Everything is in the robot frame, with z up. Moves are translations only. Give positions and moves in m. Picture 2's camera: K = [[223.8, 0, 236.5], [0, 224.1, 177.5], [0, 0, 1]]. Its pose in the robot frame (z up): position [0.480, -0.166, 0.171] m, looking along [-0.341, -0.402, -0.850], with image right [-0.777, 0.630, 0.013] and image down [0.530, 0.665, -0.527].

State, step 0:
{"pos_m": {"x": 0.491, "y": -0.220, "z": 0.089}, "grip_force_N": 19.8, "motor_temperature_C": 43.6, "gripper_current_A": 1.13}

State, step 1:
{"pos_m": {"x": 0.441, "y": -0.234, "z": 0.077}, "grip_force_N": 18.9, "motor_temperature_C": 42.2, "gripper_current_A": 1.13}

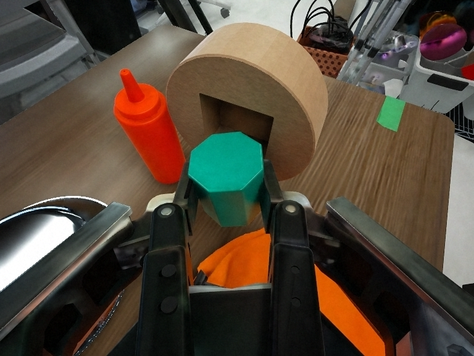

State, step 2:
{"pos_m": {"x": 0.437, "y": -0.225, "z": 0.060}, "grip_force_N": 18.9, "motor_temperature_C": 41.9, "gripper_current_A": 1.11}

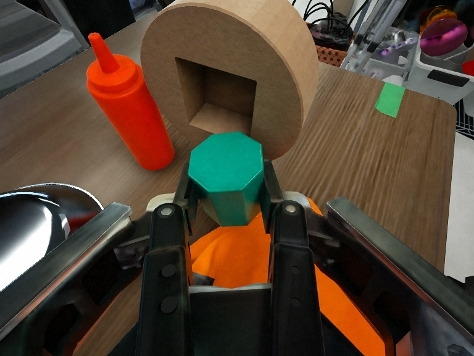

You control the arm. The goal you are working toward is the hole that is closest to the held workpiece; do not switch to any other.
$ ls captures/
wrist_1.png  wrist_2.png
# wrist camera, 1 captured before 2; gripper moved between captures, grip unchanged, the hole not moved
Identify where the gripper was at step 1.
{"x": 0.441, "y": -0.234, "z": 0.077}
